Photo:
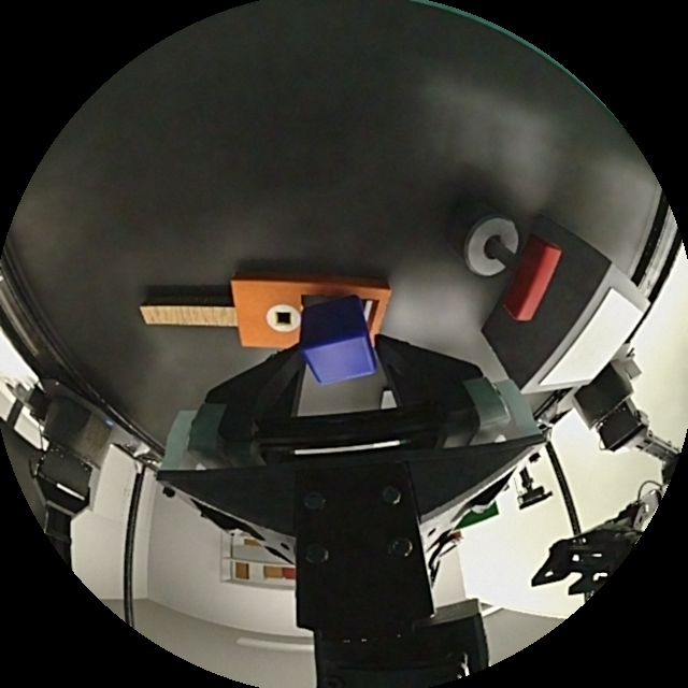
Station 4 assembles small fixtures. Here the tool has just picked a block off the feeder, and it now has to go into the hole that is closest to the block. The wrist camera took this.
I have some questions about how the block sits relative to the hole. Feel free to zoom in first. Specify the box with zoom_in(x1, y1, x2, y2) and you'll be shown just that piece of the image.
zoom_in(260, 220, 420, 380)
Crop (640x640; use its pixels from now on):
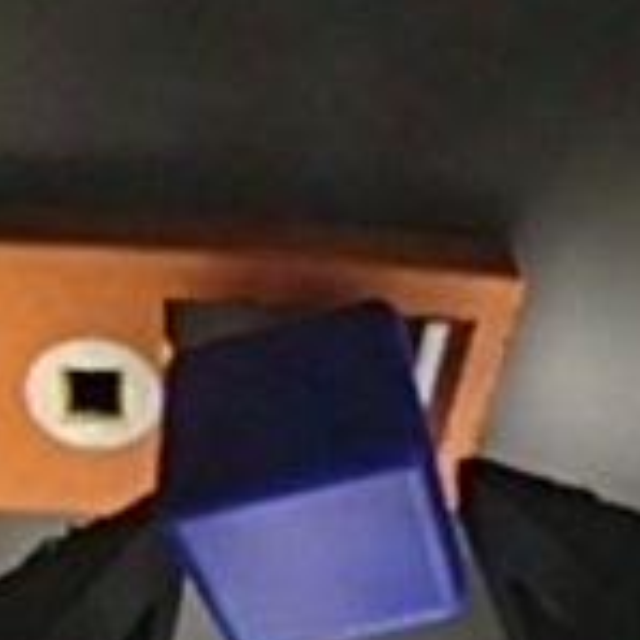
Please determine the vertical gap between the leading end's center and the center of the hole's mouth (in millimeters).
5.2 mm
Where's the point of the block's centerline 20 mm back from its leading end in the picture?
(312, 476)
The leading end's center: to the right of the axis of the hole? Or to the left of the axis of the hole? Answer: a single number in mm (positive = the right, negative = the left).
-0.4
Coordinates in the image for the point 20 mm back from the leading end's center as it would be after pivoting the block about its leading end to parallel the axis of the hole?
(311, 478)
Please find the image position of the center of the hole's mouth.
(307, 407)
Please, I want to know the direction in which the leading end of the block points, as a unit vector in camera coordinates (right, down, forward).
[-0.09, -0.69, 0.72]
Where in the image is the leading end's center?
(304, 401)
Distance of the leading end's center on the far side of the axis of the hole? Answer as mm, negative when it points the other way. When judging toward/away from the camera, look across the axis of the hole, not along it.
-5.8
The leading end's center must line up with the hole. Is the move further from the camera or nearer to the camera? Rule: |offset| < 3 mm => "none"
further
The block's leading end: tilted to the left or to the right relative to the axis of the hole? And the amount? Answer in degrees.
0 degrees
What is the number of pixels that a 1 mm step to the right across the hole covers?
5.3
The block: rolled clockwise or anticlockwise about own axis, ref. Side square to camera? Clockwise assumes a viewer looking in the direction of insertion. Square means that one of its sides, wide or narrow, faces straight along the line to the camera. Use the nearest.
anticlockwise
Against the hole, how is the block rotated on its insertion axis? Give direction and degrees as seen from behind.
Anticlockwise 22°
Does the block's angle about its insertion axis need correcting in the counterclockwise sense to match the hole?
No.
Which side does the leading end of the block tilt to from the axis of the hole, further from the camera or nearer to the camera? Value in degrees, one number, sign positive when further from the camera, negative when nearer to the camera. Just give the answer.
1
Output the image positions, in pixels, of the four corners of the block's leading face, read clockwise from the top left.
(165, 347), (387, 287), (429, 450), (233, 499)
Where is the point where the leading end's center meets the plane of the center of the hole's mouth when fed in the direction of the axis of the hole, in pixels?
(302, 383)
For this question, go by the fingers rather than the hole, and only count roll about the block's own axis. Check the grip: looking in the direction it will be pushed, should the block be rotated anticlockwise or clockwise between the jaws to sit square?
It should be rotated clockwise between the jaws.
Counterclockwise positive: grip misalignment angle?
+11°
